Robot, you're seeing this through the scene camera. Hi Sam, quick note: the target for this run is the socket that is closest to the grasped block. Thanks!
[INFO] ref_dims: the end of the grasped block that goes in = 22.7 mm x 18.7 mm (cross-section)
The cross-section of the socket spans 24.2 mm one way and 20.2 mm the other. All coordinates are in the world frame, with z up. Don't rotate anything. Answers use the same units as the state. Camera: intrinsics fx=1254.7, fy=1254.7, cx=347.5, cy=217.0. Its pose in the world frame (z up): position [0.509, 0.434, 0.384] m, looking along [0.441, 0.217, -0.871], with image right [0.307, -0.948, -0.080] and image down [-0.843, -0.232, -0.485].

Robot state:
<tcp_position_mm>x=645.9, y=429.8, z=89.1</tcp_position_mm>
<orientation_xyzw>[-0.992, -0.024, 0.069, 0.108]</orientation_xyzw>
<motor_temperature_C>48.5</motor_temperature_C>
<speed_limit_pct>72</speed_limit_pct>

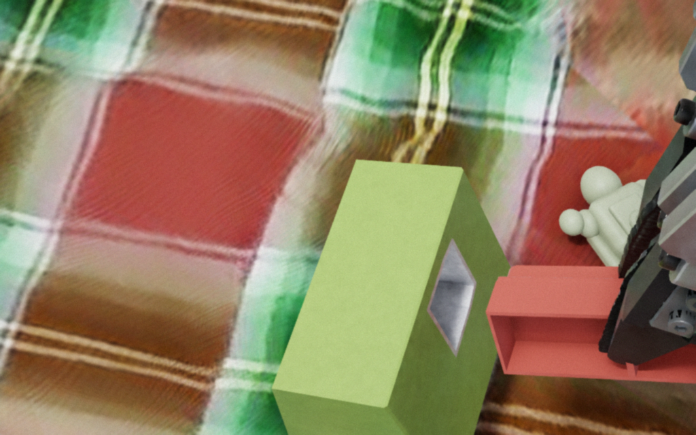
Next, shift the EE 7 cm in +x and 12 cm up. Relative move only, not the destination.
x=70.0, y=0.0, z=120.0
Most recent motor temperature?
48.5 C
